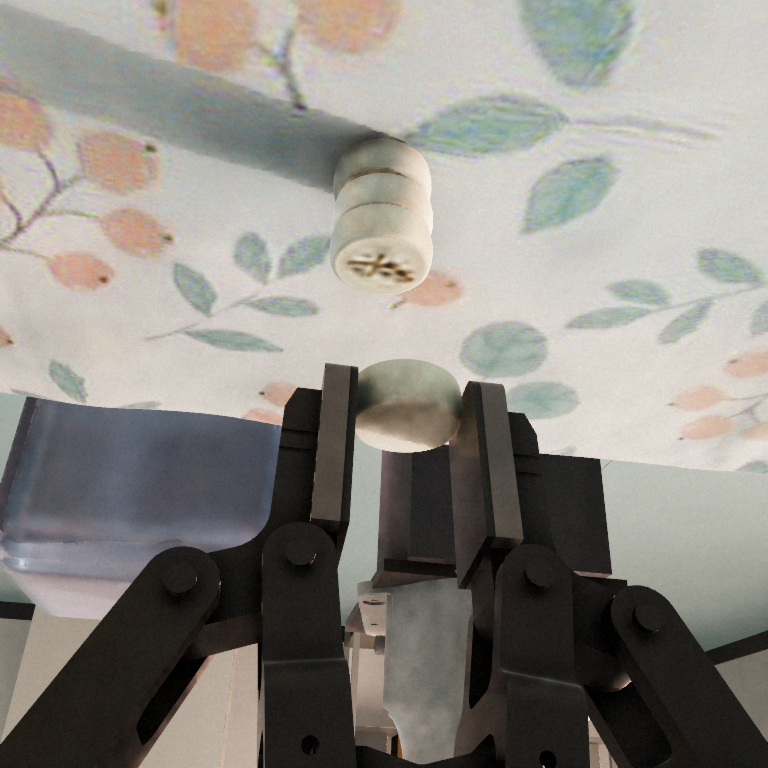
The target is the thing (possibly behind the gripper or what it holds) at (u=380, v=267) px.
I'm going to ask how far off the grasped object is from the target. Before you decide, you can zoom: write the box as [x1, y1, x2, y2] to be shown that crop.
[220, 210, 540, 530]
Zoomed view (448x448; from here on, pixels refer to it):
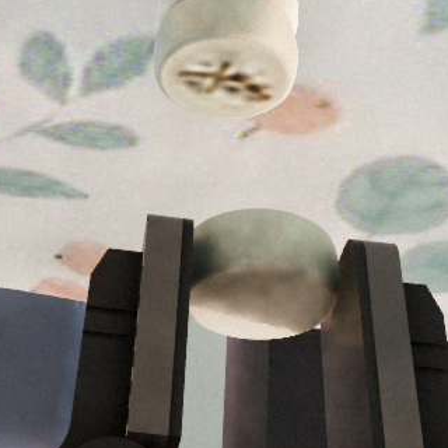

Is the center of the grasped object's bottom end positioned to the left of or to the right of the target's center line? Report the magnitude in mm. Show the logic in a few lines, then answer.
Leading end at (258, 249), target at (224, 81)
Gap along the axis ≈ 32.3 mm
Pushed straight on, it lands at (263, 83)
Its miss has a component of 39.4 px to the right
Scale that way ≈ 5.86 px/mm
Offset = 39.4 / 5.86 = 6.7 mm
Answer: 6.7 mm right

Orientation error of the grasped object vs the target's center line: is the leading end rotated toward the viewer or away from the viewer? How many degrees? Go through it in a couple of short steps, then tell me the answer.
Leading end at (258, 249)
10 mm back along its center line: (258, 304)
If it were straight, that would be at (257, 306)
The difference has a component of 2.2 px toward the viewer
At about 2.89 px/mm, that's 2.2 / 2.89 = 0.8 mm
Its back end leans asin(0.8 / 10) = 5° that way, so its leading end points away from the viewer
Answer: 5° away

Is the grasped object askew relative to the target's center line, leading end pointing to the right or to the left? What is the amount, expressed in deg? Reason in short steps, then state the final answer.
Leading end at (258, 249)
10 mm back along its center line: (258, 304)
If it were straight, that would be at (257, 306)
The difference has a component of 0.8 px to the right
At about 6.61 px/mm, that's 0.8 / 6.61 = 0.1 mm
Its back end leans asin(0.1 / 10) = 1° that way, so its leading end points to the left
Answer: 1° left

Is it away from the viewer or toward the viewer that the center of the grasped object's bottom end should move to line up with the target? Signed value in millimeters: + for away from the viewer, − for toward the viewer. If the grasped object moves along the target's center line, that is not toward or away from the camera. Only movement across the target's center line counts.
-0.2

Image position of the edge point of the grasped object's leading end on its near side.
(261, 204)

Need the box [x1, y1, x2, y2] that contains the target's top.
[154, 35, 294, 121]

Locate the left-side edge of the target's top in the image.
(154, 78)

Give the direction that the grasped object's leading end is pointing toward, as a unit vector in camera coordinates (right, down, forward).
[0.03, -0.83, 0.55]

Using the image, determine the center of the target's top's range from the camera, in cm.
18.6 cm

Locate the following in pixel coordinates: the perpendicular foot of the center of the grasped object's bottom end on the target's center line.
(215, 246)

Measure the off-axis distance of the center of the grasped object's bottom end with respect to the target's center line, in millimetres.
6.7

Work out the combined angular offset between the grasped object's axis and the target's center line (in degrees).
4
